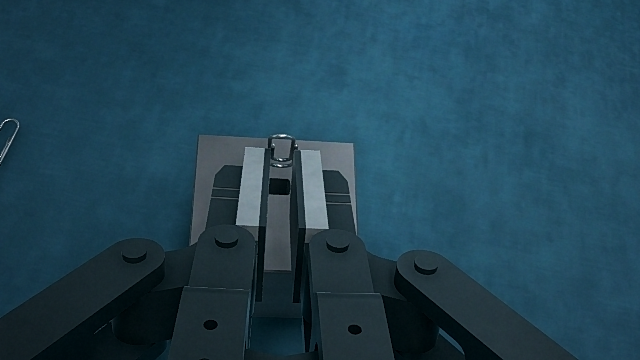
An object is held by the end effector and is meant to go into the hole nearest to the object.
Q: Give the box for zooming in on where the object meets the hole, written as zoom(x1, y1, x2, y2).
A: zoom(210, 80, 380, 250)
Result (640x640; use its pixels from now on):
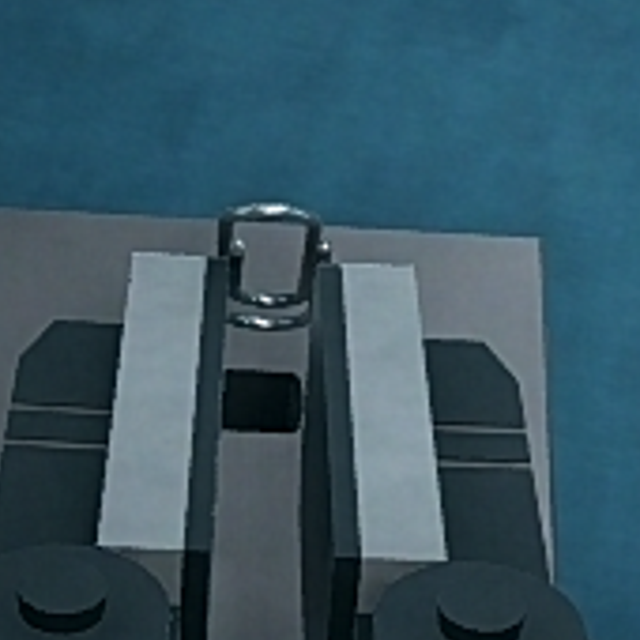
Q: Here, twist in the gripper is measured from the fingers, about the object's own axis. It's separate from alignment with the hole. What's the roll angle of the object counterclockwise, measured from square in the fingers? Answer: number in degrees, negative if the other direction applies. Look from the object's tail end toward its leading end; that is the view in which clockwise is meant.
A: 0
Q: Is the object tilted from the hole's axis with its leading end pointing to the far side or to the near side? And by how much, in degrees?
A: 15° to the far side
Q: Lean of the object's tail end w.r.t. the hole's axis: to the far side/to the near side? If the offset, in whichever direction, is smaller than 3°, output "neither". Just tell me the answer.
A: Near side
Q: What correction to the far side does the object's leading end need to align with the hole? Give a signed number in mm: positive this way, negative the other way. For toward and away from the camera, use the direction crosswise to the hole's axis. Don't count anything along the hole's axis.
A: 5.2
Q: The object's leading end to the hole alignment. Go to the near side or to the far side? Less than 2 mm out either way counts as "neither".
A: Far side
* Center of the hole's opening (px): (226, 399)
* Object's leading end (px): (264, 325)
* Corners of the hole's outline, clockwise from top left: (150, 365), (303, 372), (303, 434), (147, 427)
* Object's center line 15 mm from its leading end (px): (270, 268)
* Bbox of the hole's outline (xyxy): [147, 365, 303, 434]
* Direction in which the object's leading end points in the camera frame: [-0.08, 0.25, 0.96]
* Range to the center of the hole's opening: 23.3 cm
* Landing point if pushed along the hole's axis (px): (243, 458)
